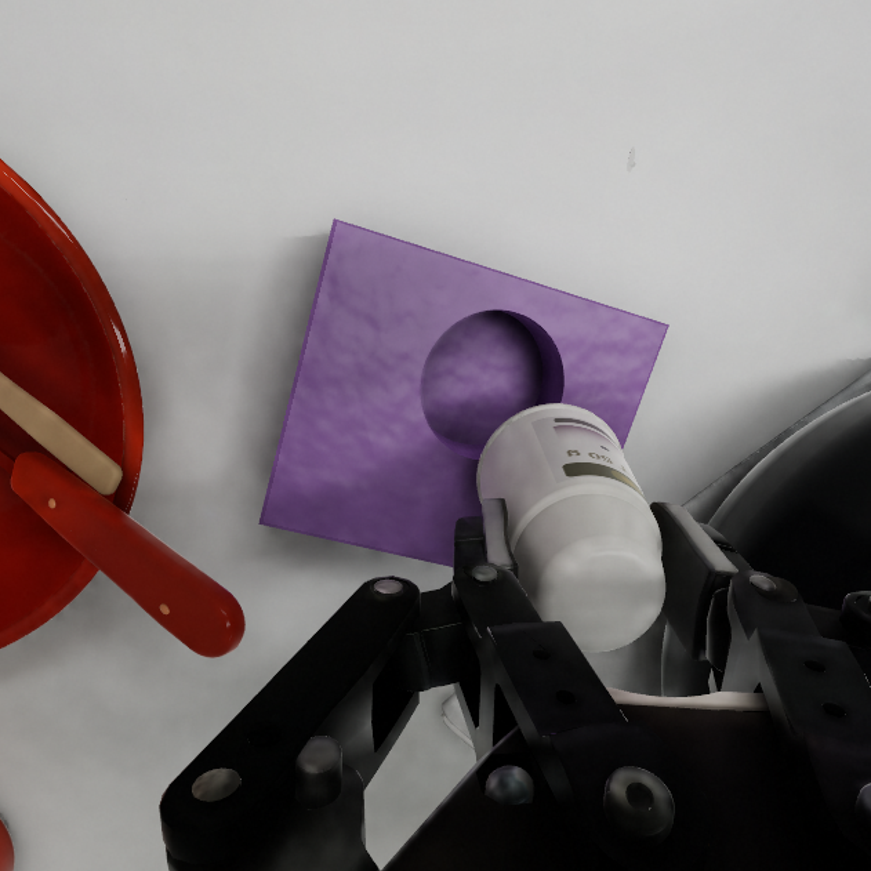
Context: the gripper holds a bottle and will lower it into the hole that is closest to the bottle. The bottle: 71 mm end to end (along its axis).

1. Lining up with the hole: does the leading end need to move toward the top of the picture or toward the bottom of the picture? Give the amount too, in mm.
26 mm up
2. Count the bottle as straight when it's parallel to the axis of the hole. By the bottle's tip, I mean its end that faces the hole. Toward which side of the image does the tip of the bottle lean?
Right
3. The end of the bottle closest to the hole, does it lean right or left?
It leans right.
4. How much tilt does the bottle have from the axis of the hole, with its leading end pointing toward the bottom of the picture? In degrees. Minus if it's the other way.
-5.2
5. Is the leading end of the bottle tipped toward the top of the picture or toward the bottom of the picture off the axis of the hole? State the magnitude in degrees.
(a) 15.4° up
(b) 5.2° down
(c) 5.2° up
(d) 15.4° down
c
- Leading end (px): (549, 474)
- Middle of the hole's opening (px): (493, 387)
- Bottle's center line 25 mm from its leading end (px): (562, 508)
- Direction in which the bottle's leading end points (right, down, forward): [0.06, -0.35, 0.94]
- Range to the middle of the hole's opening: 20.2 cm
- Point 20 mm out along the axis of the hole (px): (509, 397)
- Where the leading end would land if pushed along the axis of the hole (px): (536, 463)
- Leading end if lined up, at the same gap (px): (503, 394)
